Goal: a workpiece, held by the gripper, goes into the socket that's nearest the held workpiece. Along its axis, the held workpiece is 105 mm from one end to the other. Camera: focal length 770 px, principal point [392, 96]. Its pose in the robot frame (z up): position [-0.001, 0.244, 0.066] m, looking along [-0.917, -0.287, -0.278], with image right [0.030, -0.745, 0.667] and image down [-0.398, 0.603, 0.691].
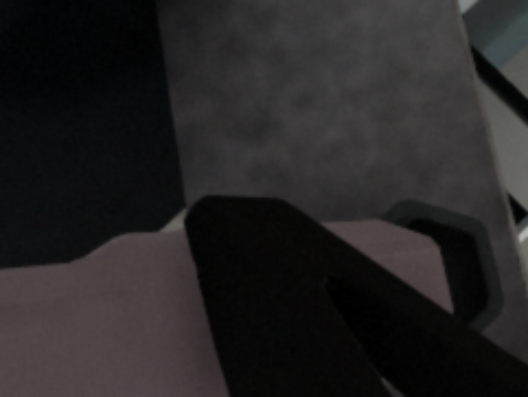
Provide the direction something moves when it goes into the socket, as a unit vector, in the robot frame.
[-0.95, -0.30, 0.00]

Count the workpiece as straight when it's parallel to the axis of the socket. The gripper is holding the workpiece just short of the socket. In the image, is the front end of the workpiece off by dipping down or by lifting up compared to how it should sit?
up

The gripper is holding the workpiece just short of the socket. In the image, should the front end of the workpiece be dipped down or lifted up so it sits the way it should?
down

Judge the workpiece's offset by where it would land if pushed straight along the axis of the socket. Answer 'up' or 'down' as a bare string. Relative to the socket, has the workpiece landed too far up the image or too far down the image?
down

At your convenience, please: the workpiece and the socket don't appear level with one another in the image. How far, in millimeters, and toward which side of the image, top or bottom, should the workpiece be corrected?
Toward the top, 0.6 mm

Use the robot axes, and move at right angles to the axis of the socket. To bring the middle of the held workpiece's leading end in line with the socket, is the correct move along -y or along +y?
-y

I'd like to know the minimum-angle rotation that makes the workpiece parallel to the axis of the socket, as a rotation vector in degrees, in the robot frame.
[3, -9, -16]

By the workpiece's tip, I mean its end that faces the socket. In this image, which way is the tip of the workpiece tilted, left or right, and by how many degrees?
Right, 17.7 degrees

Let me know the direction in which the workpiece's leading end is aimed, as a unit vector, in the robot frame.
[-0.83, -0.54, 0.16]
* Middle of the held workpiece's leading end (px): [394, 289]
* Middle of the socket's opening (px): [421, 280]
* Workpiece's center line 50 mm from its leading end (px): [161, 342]
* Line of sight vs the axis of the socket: 9.1 deg

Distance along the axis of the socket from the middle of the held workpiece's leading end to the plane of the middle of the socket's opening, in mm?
Unclear from nearly end-on: roughly 22 to 38 mm. A look from the side would help.
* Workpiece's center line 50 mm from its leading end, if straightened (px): [295, 310]
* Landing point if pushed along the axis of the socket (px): [420, 284]
